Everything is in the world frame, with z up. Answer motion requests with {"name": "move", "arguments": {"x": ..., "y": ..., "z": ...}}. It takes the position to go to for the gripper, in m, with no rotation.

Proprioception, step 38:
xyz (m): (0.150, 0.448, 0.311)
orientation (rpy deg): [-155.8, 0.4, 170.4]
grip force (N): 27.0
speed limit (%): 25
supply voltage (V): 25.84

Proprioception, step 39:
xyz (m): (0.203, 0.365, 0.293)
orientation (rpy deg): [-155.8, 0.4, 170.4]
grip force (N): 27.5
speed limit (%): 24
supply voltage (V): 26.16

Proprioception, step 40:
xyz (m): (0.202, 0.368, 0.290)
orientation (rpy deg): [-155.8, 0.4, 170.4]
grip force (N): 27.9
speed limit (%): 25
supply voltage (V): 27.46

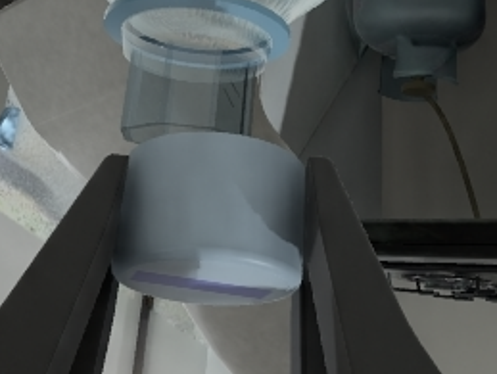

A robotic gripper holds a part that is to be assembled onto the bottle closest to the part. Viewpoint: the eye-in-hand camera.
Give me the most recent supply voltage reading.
27.46 V
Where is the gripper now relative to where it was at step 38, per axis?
(0.052, -0.080, -0.021)
